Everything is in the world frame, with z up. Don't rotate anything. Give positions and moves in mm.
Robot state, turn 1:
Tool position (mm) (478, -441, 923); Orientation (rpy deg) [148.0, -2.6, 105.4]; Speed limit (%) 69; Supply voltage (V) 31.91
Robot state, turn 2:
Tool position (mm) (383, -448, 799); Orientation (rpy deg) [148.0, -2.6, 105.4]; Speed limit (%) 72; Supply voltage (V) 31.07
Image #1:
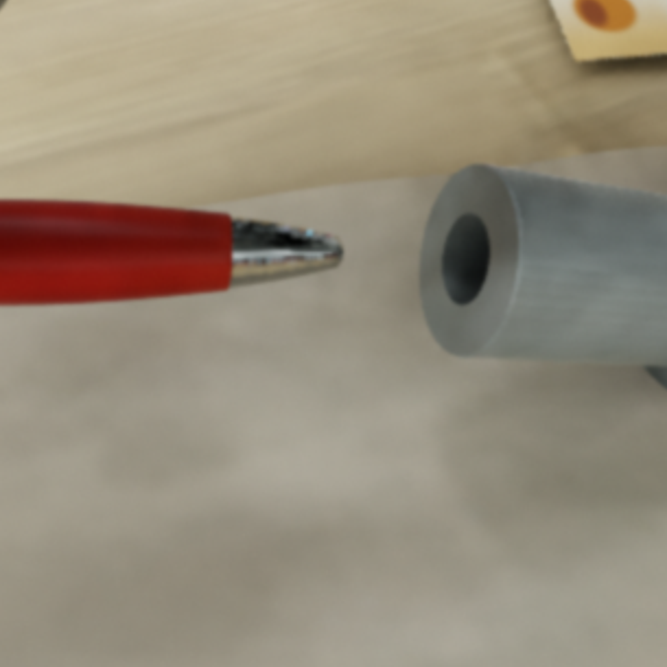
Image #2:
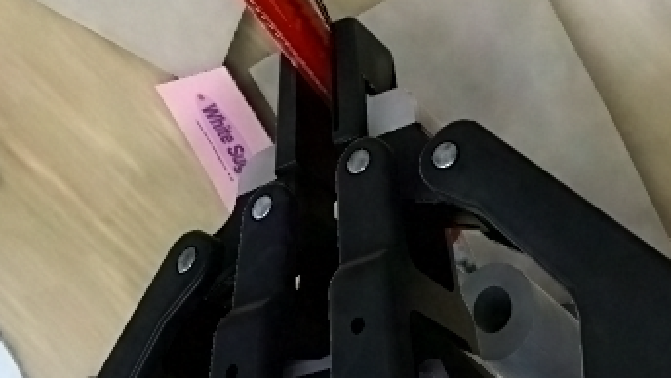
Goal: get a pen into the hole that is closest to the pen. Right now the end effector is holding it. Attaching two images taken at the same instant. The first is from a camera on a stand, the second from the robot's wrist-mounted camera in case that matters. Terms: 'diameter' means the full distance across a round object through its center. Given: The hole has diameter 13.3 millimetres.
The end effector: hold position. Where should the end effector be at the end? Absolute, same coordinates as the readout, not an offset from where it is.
(383, -448, 799)
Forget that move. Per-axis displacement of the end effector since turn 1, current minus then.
(-95, -7, -124)
